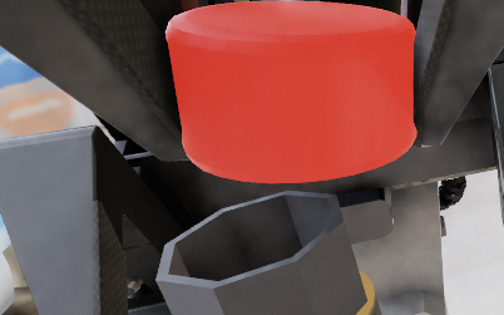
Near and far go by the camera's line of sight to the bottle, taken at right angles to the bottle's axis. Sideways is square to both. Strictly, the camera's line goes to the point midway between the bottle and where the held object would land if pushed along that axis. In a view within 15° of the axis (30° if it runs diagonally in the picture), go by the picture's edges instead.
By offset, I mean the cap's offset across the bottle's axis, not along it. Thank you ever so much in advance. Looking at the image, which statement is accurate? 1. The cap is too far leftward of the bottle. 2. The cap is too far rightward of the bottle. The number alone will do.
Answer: 2
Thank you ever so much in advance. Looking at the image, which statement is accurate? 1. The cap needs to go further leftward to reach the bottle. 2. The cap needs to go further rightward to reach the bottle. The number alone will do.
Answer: 1
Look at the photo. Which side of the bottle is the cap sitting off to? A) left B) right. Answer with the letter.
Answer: B
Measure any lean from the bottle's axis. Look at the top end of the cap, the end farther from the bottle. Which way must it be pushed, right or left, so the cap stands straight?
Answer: Left
